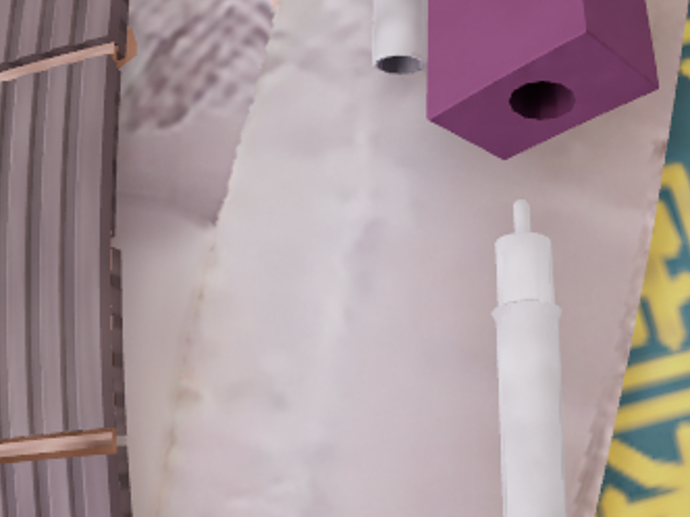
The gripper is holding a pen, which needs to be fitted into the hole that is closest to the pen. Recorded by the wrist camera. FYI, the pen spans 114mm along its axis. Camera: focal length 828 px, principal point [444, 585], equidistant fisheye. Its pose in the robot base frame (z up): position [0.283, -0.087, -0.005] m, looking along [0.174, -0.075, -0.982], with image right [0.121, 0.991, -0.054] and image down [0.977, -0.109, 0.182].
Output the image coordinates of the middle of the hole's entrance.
[542, 101]
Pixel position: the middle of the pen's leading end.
[520, 199]
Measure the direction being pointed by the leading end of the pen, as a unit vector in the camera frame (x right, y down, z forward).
[-0.03, -1.00, -0.01]
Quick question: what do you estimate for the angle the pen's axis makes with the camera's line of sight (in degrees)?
64
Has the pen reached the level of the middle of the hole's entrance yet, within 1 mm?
No
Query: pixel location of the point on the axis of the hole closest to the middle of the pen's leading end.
[548, 207]
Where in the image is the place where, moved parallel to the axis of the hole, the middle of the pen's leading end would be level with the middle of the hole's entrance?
[516, 92]
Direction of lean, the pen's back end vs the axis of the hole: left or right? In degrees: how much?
1° right
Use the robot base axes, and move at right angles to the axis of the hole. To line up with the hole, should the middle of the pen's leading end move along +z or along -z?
-z
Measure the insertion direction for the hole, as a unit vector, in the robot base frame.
[-0.96, 0.10, -0.25]
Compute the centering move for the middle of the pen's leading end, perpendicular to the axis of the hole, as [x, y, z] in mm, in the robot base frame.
[1.2, 4.9, -2.5]
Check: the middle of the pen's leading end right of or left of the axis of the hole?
Left
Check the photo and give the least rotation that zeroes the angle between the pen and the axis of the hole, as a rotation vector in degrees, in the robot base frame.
[0, -5, -1]
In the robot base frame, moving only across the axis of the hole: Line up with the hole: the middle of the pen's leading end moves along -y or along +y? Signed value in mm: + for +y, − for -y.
+5
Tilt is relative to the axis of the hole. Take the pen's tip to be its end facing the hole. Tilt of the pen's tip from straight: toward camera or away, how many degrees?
Toward, 5°
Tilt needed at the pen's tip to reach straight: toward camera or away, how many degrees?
Away, 5°
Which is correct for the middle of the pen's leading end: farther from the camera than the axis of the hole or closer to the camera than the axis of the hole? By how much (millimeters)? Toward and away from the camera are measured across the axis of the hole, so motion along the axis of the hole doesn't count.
3 mm closer
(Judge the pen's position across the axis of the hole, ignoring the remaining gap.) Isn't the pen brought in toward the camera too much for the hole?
Yes
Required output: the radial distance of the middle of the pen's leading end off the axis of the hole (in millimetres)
6
